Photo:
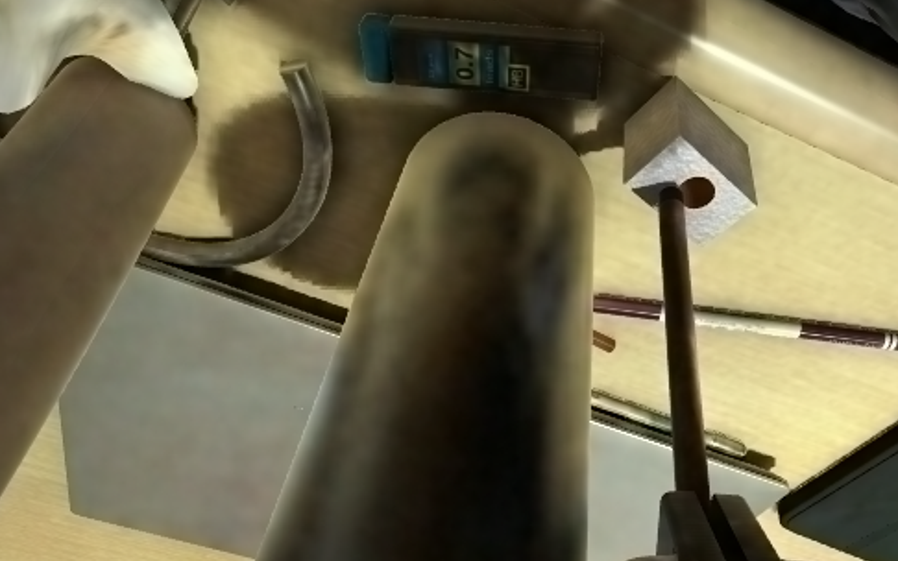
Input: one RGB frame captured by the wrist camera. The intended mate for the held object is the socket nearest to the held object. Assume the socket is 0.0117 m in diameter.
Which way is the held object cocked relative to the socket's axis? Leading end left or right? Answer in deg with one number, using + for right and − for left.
-1
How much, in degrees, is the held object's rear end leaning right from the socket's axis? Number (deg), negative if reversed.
1
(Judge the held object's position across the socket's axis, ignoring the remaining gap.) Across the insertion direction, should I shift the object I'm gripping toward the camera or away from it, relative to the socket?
I should shift it away from the camera.
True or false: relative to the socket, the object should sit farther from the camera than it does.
True
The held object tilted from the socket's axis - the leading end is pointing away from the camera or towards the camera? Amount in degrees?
4° towards
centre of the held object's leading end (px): (670, 194)
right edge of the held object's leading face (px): (682, 193)
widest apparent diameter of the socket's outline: 38 px
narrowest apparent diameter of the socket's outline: 31 px
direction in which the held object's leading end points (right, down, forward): [0.04, -0.82, 0.57]
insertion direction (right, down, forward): [0.07, -0.77, 0.63]
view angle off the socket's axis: 35°
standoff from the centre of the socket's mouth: 2.0 mm
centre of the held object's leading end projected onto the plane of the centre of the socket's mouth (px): (670, 190)
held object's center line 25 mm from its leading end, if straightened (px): (672, 245)
